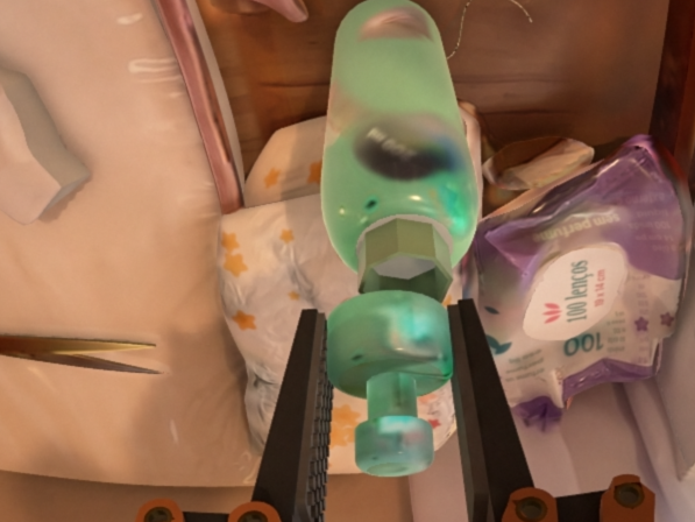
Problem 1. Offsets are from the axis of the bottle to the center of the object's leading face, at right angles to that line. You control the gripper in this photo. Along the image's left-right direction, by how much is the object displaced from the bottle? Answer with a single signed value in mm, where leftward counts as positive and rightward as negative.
+5.5 mm
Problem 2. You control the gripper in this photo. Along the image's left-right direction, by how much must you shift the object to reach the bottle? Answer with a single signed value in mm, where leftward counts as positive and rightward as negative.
-5.5 mm
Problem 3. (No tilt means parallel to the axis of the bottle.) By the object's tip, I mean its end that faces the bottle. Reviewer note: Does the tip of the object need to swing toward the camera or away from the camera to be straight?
The tip needs to swing 10° away from the camera.
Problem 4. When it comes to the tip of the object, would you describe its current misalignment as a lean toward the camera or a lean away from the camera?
Toward
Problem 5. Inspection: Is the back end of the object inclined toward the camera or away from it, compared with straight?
The back end is inclined 10° away from the camera.
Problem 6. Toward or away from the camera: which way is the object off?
Toward the camera
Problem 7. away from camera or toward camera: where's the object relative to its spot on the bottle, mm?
toward camera, 1.5 mm
